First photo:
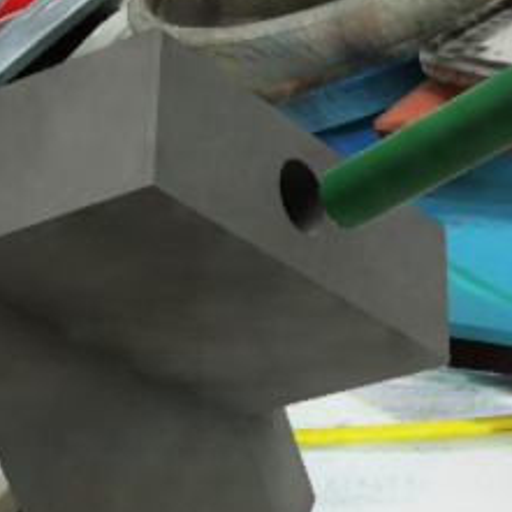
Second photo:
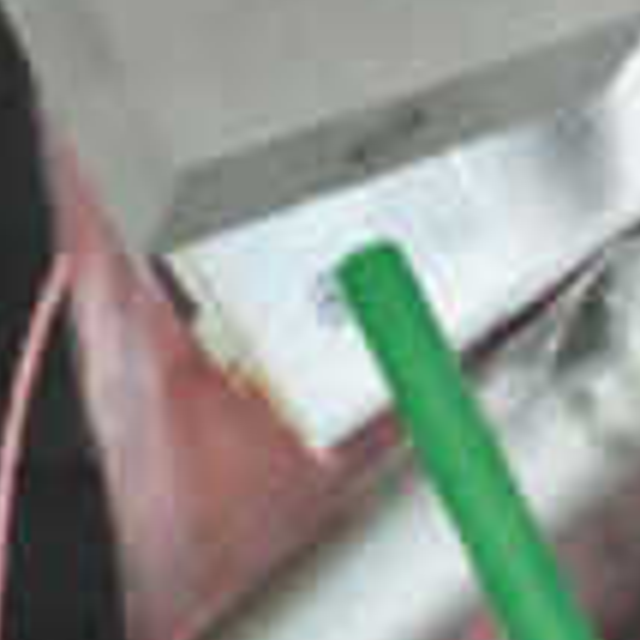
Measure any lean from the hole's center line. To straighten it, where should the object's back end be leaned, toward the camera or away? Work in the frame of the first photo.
It should be leaned away from the camera.

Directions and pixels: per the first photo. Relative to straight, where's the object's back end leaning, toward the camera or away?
It's leaning toward the camera.

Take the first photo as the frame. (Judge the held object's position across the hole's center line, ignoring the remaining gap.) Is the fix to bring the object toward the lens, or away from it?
Away from the lens, 7.0 mm.

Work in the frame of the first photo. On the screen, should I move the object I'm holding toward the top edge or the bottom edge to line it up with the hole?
top

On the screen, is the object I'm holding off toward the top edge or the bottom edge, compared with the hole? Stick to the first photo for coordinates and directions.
bottom

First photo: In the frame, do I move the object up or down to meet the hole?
up

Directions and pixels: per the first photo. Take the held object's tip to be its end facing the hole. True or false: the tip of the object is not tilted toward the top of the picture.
True
